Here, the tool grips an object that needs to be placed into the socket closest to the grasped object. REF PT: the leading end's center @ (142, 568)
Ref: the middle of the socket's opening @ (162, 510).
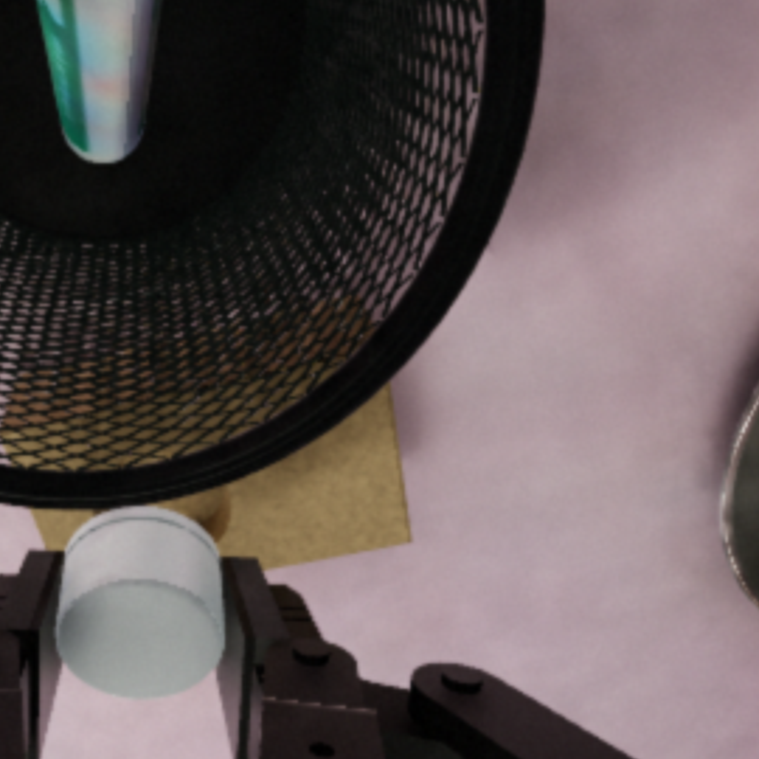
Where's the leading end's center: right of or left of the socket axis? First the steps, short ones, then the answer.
Leading end at (142, 568), socket at (162, 510)
Gap along the axis ≈ 26.7 mm
Pushed straight in, it lands at (144, 488)
Its miss has a component of 17.9 px left
Scale that way ≈ 4.61 px/mm
Offset = 17.9 / 4.61 = 3.9 mm
Answer: left
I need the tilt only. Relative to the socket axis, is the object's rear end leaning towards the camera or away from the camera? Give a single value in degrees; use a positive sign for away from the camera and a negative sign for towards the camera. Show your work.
If it were straight, the object would be seen about 40° from end-on
It's seen about 42° from end-on
Its rear end leans 42 - 40 = 2° away from the camera, so its leading end points towards the camera
Answer: 2
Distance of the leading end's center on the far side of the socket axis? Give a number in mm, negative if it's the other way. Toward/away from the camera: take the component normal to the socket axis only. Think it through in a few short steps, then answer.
Leading end at (142, 568), socket at (162, 510)
Gap along the axis ≈ 26.7 mm
Pushed straight in, it lands at (144, 488)
Its miss has a component of 22.2 px towards the camera
Scale that way ≈ 3.79 px/mm
Offset = 22.2 / 3.79 = 5.9 mm
Answer: -5.9
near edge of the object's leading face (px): (142, 505)
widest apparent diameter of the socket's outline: 139 px
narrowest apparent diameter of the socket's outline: 112 px
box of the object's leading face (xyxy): [63, 505, 221, 624]
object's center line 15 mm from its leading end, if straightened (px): (140, 623)
